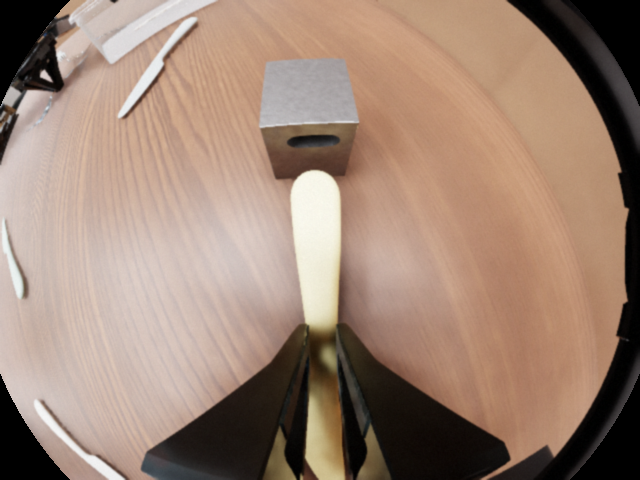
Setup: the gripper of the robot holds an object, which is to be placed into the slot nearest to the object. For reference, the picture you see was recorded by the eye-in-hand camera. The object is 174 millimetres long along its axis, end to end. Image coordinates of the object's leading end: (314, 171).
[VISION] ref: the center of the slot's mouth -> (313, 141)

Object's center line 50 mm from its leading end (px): (320, 279)
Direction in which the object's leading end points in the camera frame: [-0.06, -0.98, 0.16]
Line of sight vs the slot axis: 54 degrees
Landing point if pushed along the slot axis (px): (313, 156)
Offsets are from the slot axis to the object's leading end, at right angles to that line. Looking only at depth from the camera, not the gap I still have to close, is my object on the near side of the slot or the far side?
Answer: It's on the far side.
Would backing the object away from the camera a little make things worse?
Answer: Yes
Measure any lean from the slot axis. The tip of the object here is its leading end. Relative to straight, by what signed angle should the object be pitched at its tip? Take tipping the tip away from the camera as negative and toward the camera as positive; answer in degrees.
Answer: -3°
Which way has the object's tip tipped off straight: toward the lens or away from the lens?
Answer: Toward the lens, by 3°.
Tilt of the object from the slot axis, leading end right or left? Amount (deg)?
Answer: Right, 1 degree
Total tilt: 3 degrees
